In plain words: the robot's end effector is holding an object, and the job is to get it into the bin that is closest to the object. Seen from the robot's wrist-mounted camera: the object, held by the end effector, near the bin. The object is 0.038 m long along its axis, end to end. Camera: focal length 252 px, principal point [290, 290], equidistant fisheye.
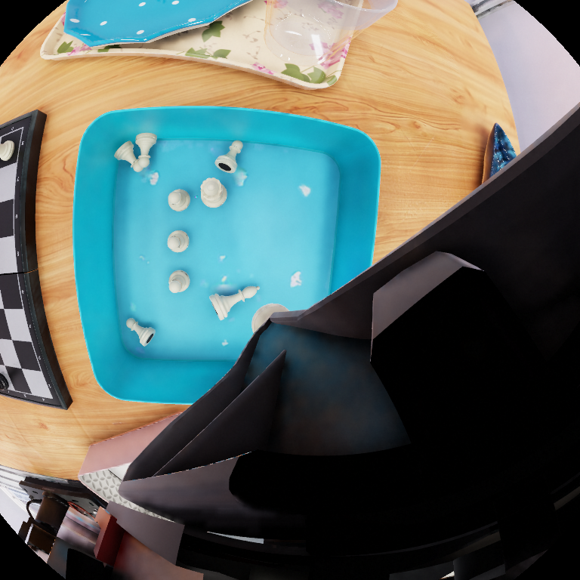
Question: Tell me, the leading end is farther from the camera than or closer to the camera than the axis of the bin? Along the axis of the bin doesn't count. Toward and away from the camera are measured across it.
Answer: Farther
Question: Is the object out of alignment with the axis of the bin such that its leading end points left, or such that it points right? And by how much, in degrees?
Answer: Can't tell exactly from this view: probably between 25° left and 11° right. I'd look again from closer, or from another side.
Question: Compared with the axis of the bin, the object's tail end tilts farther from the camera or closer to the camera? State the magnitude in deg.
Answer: Unclear from this view: somewhere between 9° closer and 27° farther. A closer look or another angle would help.
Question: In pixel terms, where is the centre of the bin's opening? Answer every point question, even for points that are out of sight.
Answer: [221, 269]
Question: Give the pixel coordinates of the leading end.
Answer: [272, 323]
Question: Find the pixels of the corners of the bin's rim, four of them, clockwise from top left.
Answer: [86, 117], [380, 137], [347, 392], [101, 397]
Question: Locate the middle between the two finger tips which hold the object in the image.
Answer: [296, 322]
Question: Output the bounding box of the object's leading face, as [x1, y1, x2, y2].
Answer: [251, 303, 292, 343]
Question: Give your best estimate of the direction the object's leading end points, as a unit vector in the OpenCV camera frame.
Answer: [-0.29, -0.15, 0.95]
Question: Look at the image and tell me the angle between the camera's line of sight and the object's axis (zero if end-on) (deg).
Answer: 21°
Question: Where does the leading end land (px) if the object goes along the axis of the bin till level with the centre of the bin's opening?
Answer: [264, 307]
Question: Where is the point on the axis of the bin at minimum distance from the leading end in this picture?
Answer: [220, 278]
